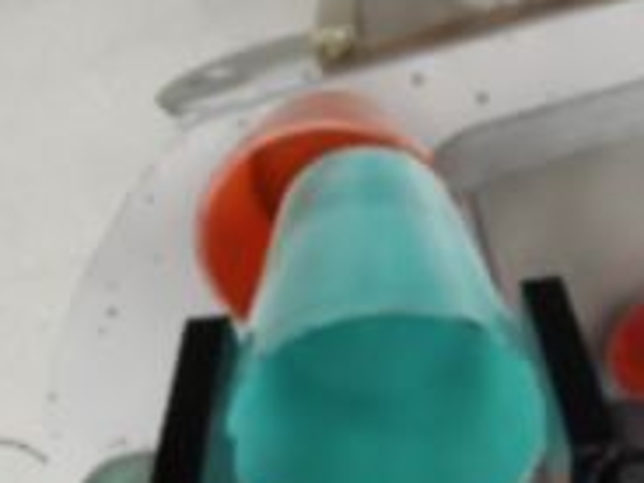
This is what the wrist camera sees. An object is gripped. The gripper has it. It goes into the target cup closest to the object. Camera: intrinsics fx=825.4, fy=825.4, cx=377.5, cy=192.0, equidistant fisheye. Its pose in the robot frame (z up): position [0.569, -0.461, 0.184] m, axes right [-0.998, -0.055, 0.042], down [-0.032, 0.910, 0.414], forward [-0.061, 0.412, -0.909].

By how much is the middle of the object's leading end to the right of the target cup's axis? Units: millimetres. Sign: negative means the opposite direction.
8.2
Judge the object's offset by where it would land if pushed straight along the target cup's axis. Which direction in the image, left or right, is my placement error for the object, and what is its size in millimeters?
Right, 8.2 mm
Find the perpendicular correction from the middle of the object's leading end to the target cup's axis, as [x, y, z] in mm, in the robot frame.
[7.9, 6.5, 0.0]
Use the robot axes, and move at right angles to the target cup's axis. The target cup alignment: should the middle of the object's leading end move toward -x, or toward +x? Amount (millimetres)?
7.9 mm +x
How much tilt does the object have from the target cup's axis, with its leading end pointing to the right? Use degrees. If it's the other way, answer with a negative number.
-1
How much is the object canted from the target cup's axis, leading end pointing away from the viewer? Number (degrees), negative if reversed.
-2
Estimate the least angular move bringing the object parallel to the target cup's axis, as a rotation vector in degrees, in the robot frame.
[2, 1, 0]
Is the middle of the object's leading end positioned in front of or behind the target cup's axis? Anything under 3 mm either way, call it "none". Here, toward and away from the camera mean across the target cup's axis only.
in front
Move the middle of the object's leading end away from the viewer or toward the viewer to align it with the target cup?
away
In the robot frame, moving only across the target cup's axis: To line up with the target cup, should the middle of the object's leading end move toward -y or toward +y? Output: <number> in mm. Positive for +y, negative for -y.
6.5
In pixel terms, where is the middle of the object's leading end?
[365, 223]
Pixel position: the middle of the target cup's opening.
[327, 247]
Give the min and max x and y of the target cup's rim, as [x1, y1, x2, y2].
[204, 129, 452, 348]
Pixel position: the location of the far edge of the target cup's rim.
[331, 349]
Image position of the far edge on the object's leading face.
[366, 296]
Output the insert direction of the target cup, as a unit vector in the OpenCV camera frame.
[-0.04, -0.41, 0.91]
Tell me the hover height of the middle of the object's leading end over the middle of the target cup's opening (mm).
1.1
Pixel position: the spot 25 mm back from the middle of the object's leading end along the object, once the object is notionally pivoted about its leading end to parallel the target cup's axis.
[369, 284]
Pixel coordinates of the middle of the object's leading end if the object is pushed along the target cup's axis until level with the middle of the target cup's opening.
[365, 221]
